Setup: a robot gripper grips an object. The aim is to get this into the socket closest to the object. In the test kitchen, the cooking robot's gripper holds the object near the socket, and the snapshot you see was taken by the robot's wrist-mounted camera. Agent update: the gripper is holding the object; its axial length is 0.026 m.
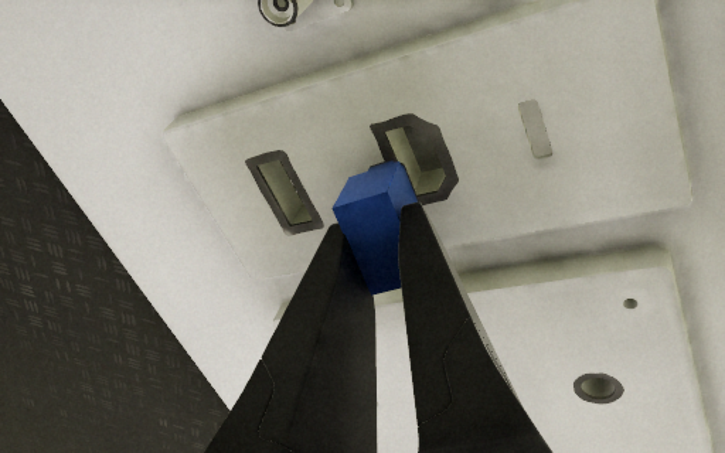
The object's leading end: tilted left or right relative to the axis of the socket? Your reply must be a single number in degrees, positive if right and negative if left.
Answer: -1
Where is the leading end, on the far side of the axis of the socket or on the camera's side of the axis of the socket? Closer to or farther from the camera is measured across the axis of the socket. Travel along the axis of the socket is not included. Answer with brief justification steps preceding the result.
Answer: Leading end at (398, 192), socket at (417, 161)
Gap along the axis ≈ 3.1 mm
Pushed straight in, it lands at (400, 185)
Its miss has a component of 28.7 px away from the camera
Scale that way ≈ 3.54 px/mm
Offset = 28.7 / 3.54 = 8.1 mm
Final answer: far side
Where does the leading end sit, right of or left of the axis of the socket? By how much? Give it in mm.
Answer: 1.7 mm left
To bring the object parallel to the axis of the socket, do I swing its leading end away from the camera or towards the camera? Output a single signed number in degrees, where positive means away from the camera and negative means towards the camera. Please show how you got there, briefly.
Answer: If it were straight, the object would be seen about 36° from end-on
It's seen about 25° from end-on
Its tail end leans 36 - 25 = 11° towards the camera, so its leading end points away from the camera
Final answer: -11
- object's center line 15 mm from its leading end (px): (387, 220)
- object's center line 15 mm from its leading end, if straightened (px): (383, 230)
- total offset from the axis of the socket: 8.3 mm
